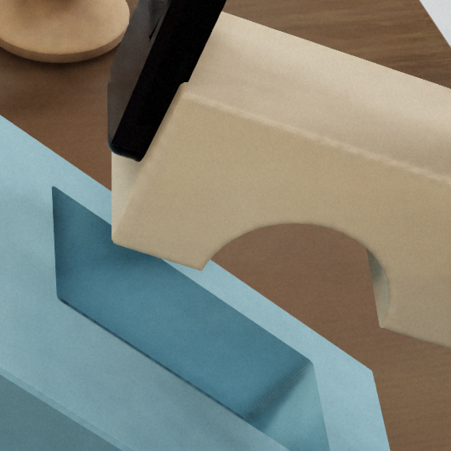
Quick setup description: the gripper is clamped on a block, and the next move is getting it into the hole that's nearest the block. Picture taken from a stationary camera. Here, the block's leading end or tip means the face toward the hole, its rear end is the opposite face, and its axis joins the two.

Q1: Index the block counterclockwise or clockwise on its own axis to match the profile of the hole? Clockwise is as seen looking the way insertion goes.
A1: Counterclockwise
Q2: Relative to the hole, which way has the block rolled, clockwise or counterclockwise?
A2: Clockwise
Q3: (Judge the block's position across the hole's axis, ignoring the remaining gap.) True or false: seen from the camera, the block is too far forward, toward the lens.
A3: True
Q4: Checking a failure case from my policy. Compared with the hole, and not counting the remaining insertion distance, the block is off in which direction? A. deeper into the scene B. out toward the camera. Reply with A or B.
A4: B
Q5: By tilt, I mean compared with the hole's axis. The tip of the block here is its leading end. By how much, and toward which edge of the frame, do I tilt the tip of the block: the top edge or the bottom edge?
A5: 17° toward the top edge
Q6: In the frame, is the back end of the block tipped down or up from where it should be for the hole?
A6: up
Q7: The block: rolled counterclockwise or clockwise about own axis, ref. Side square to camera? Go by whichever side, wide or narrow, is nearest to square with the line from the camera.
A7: Counterclockwise
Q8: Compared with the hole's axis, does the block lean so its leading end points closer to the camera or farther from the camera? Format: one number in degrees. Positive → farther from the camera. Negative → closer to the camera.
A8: 11
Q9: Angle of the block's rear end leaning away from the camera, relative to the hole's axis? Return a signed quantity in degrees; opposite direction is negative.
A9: -11
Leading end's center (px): (285, 246)
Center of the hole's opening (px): (193, 332)
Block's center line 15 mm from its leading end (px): (324, 174)
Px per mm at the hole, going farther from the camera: 2.6
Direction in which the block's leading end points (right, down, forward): [-0.34, 0.76, 0.55]
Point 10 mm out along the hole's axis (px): (235, 296)
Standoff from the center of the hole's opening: 23.1 mm
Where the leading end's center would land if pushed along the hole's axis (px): (188, 330)
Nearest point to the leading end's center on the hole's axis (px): (291, 248)
